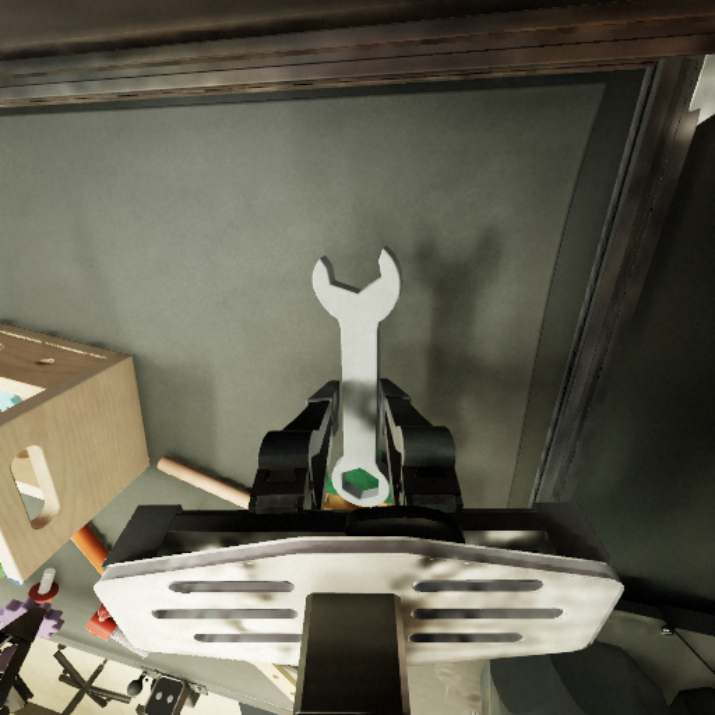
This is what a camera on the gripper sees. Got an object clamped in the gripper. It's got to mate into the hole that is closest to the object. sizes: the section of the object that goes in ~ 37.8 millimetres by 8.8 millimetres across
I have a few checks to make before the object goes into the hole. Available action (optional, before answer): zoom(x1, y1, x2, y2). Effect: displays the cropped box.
zoom(240, 300, 510, 570)
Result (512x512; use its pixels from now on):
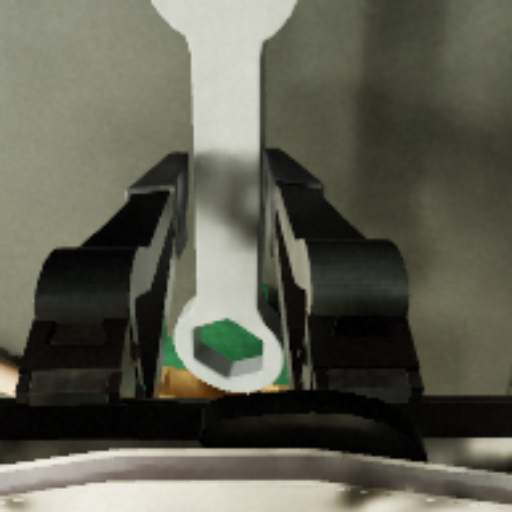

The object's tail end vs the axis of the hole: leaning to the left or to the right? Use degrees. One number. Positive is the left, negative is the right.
-1

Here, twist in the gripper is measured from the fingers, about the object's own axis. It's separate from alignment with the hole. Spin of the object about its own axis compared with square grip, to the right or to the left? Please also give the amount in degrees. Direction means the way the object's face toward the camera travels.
Left, 14°

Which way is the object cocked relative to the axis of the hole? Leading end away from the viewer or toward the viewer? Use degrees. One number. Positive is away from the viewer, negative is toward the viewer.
2

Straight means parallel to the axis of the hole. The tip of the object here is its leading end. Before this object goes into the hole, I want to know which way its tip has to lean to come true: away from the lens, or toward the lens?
Toward the lens

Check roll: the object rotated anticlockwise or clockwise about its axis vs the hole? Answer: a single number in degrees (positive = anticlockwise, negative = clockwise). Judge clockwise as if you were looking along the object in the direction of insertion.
-1
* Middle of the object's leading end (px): (231, 382)
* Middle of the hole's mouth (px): (218, 390)
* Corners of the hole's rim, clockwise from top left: (168, 368), (279, 386), (273, 413), (157, 393)
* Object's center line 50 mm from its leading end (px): (230, 267)
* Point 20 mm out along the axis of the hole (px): (216, 346)
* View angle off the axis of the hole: 44°
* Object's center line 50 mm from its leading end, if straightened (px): (228, 264)
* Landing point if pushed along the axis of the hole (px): (232, 391)
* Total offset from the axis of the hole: 4.8 mm
